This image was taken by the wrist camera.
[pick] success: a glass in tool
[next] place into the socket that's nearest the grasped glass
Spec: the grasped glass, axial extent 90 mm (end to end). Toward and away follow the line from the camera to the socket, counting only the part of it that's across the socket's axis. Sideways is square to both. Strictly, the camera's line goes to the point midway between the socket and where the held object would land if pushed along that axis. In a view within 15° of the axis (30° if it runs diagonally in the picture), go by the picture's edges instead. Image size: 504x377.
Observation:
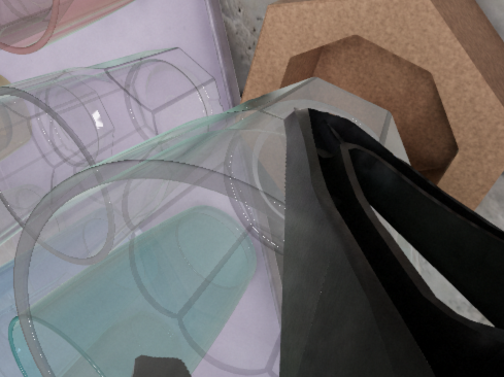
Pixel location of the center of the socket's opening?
[355, 132]
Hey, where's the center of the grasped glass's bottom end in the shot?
[316, 172]
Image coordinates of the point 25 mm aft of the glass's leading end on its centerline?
[293, 205]
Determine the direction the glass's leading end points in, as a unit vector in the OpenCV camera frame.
[0.35, -0.35, 0.87]
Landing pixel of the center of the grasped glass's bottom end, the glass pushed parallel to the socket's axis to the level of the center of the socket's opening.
[349, 137]
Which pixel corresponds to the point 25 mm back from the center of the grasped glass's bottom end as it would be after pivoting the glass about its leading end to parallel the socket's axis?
[278, 210]
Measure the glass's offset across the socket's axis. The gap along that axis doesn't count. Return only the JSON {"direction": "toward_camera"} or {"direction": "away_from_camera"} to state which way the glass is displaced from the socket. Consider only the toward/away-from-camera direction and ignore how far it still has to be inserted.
{"direction": "away_from_camera"}
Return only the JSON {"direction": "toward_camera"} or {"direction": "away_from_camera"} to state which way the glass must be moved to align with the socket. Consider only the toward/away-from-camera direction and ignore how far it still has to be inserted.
{"direction": "toward_camera"}
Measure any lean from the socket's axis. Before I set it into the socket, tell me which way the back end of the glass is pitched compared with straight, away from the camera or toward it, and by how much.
Toward the camera by 12°
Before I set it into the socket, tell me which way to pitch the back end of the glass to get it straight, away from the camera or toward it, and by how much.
Away from the camera by 12°
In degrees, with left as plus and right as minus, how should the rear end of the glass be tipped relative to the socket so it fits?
+5°
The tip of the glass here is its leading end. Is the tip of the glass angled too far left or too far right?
Too far left
